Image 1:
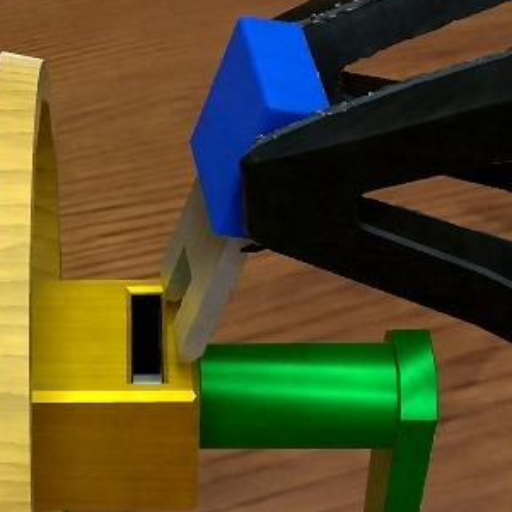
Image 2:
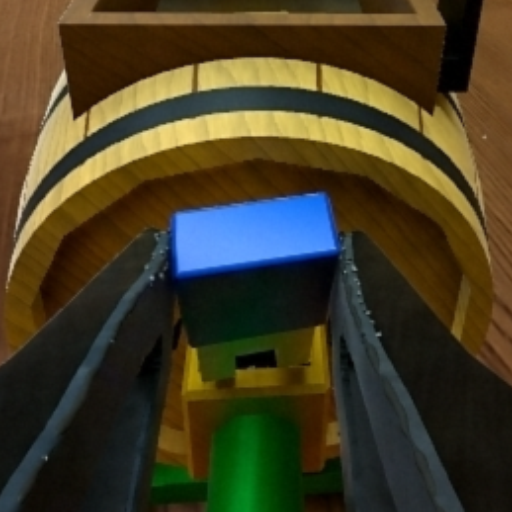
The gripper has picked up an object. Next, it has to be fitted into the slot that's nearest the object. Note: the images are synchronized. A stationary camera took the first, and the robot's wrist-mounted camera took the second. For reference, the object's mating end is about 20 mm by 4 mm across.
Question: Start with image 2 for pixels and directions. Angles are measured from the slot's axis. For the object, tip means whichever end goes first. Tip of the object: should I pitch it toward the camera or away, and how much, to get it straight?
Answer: Toward, 17°
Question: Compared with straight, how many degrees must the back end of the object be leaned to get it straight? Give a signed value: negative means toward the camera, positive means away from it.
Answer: +17°
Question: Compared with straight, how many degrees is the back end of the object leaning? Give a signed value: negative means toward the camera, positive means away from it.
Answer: -17°
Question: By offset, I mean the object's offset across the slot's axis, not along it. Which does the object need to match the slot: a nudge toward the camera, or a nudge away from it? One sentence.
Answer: It needs a nudge away from the camera.
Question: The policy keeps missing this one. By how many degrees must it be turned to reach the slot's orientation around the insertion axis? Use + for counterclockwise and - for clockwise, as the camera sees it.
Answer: -7°
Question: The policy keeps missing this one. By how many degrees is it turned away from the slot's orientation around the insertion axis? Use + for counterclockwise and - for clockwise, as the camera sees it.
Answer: 7°
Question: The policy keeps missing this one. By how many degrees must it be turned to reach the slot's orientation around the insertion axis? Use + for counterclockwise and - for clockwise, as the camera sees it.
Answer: -7°
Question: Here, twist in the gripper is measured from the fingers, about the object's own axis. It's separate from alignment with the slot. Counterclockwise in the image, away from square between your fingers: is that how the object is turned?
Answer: Yes
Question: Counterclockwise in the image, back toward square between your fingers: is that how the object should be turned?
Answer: No
